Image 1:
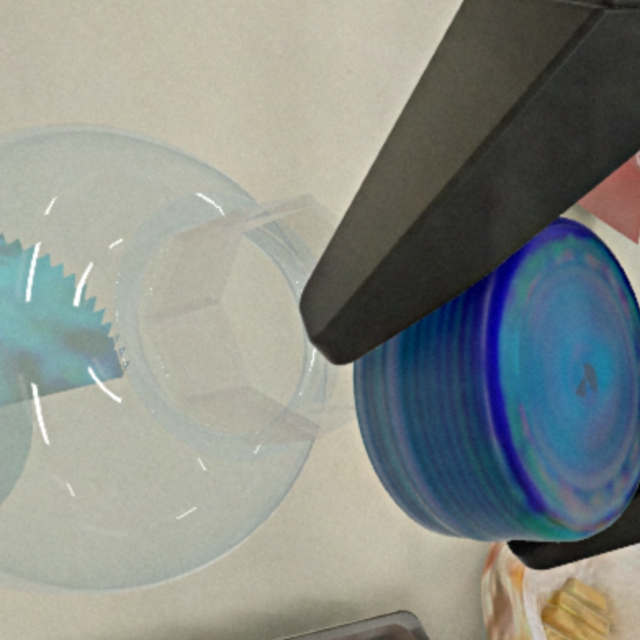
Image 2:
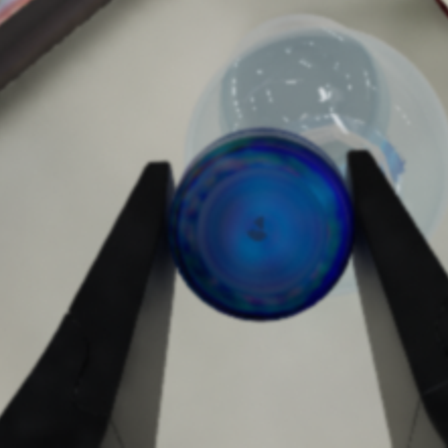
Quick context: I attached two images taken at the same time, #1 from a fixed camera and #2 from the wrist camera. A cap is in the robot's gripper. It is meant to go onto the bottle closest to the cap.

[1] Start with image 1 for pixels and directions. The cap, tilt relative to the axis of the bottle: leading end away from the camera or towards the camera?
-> Away

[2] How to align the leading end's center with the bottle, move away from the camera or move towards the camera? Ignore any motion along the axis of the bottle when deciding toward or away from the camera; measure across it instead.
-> Towards

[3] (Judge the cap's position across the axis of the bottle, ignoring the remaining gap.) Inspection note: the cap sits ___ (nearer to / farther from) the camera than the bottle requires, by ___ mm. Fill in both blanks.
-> Farther from, 7.9 mm
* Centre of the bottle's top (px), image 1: [314, 314]
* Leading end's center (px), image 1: [459, 387]
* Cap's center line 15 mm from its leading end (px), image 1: [579, 375]
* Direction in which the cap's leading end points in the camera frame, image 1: [-0.72, 0.08, 0.69]
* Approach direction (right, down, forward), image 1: [-0.75, 0.12, 0.65]
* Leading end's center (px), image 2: [262, 213]
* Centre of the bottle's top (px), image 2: [330, 200]
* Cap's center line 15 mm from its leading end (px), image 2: [262, 230]
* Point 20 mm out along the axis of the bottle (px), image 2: [338, 227]
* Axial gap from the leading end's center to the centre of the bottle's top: 11.8 mm
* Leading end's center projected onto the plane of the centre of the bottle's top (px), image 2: [263, 197]
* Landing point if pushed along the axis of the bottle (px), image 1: [380, 398]
